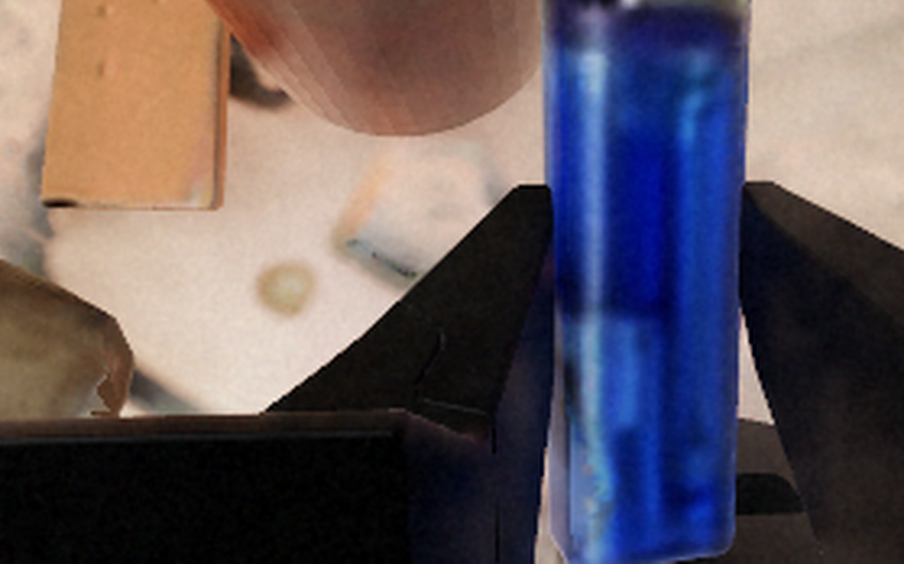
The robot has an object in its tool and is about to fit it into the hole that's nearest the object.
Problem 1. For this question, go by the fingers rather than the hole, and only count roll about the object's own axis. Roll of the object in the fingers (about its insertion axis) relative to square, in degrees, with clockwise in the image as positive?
-11°
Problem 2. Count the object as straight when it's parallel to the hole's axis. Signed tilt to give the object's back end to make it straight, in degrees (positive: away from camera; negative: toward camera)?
+2°
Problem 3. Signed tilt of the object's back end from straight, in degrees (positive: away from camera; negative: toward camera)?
-2°
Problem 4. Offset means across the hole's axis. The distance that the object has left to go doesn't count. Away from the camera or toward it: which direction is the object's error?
Toward the camera.
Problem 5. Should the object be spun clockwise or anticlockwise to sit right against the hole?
clockwise
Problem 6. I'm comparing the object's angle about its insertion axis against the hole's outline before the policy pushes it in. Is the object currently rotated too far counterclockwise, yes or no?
Yes.
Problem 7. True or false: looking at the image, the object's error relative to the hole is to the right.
False
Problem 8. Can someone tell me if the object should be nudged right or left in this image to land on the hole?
It should be nudged right.
